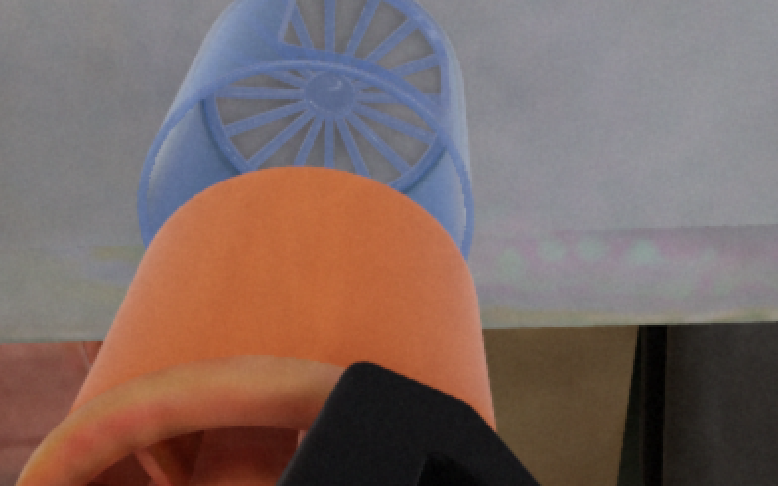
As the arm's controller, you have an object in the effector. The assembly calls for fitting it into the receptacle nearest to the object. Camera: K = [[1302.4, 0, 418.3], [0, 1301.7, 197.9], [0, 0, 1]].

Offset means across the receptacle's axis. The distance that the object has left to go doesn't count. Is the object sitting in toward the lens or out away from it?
in
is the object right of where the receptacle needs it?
yes
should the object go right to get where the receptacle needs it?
no
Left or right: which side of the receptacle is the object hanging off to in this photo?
right
